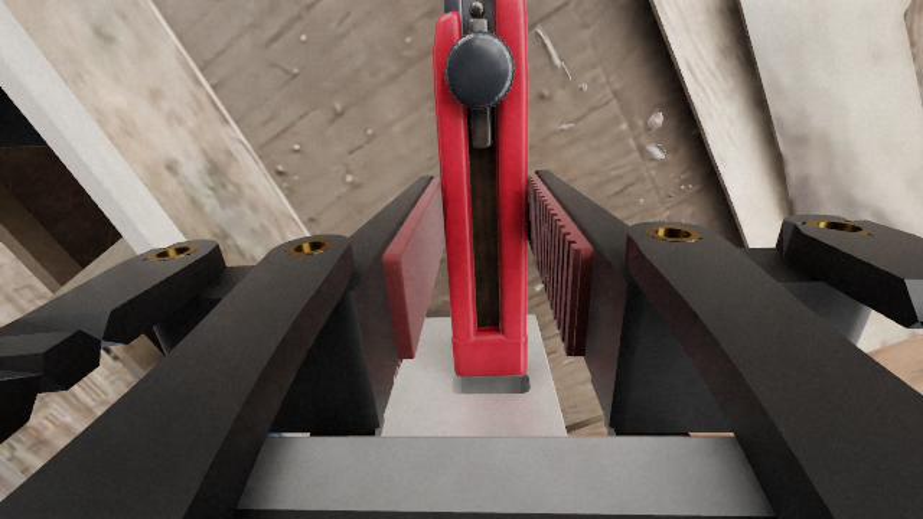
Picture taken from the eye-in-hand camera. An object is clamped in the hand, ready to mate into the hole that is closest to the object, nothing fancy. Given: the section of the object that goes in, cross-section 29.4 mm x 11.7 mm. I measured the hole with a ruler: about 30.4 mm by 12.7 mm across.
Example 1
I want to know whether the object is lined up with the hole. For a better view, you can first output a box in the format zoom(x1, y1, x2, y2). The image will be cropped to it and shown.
zoom(360, 140, 690, 470)
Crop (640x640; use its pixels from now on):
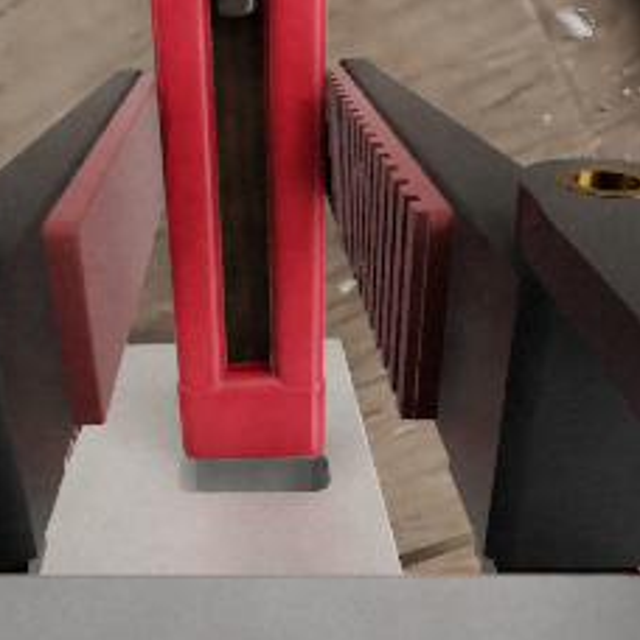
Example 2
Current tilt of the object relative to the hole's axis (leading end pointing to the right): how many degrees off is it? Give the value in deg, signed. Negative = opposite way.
-1
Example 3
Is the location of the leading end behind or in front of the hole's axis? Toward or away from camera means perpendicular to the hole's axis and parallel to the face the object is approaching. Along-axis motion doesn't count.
Behind
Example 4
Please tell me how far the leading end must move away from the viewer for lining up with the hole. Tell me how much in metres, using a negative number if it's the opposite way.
-0.0063
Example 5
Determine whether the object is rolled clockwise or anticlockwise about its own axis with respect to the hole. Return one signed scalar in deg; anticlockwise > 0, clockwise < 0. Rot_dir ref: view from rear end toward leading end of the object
1
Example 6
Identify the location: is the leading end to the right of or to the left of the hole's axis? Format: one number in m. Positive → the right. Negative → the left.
0.0002
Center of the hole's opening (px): (253, 471)
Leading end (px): (253, 447)
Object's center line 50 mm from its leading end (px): (244, 223)
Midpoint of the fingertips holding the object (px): (242, 132)
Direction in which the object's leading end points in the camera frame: [0.06, 0.94, 0.34]
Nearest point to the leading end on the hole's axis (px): (252, 467)
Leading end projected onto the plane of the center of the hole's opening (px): (253, 451)
